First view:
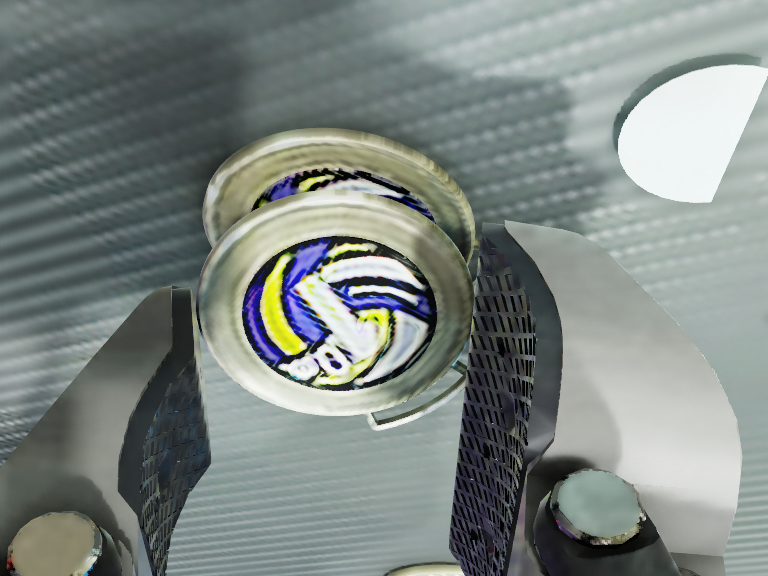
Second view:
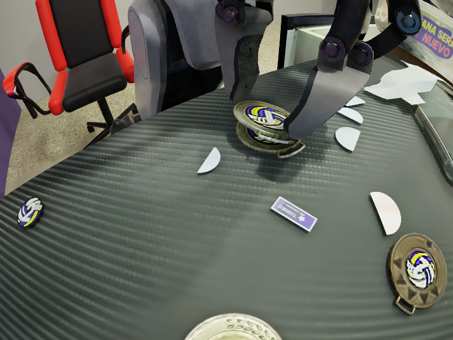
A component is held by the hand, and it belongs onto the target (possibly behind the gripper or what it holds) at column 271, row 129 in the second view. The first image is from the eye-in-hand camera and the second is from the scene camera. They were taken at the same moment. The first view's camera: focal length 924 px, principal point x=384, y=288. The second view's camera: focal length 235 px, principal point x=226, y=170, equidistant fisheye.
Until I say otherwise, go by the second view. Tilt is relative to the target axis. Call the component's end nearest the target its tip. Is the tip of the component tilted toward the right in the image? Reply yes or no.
no
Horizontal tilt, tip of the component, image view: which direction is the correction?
Right
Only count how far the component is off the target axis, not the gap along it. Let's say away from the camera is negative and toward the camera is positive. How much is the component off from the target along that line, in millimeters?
+5 mm
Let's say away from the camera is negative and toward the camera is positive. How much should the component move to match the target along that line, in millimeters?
-5 mm
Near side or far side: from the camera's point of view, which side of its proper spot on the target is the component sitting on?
Near side
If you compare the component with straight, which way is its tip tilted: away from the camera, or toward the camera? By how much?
Toward the camera, 12 degrees
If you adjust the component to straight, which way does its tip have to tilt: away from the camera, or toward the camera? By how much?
Away from the camera, 12 degrees
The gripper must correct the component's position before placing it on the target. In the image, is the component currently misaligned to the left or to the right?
To the left
